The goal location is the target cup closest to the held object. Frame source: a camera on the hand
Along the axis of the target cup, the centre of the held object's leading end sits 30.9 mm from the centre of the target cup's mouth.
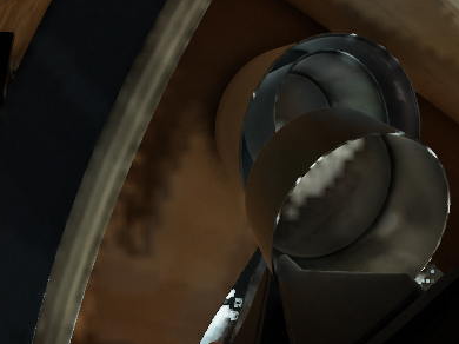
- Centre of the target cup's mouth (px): (337, 140)
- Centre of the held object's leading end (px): (324, 187)
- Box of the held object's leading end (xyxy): [246, 106, 394, 259]
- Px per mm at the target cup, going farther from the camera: 2.1
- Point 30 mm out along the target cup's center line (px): (384, 150)
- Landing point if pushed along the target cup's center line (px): (282, 170)

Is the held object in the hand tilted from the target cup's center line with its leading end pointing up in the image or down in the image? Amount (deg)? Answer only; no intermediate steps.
12 degrees up

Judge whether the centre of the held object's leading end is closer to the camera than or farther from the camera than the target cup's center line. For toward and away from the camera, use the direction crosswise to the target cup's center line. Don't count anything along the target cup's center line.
Closer

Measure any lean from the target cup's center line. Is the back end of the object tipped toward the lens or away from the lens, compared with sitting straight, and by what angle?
Toward the lens, 2°

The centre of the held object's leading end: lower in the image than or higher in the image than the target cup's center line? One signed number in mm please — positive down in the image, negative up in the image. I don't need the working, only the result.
+17.3

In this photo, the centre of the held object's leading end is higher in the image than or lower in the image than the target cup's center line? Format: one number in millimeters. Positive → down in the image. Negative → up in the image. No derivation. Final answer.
+17.3
